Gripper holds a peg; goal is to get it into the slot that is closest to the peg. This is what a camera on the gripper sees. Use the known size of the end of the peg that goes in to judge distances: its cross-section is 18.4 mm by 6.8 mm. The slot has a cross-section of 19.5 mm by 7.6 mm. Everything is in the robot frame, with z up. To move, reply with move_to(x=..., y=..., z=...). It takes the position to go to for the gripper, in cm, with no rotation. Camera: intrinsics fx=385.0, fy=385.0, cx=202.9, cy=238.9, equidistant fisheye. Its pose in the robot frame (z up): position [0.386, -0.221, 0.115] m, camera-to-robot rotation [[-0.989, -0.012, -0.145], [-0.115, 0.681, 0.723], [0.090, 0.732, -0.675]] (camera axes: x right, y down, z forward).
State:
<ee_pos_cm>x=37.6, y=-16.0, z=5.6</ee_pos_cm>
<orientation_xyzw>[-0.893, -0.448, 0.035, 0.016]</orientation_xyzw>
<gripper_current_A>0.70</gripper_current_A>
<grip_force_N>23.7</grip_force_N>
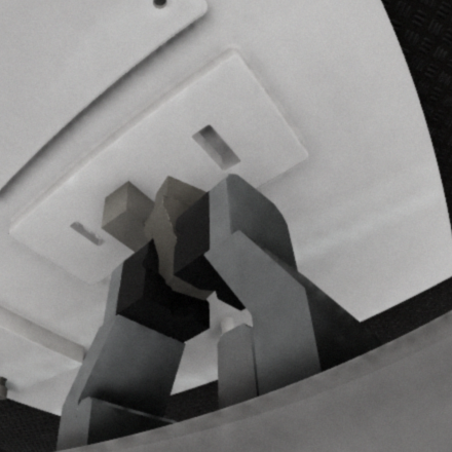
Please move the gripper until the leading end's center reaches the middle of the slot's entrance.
move_to(x=36.5, y=-15.0, z=1.8)

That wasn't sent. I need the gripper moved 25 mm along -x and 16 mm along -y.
move_to(x=35.1, y=-17.6, z=5.6)
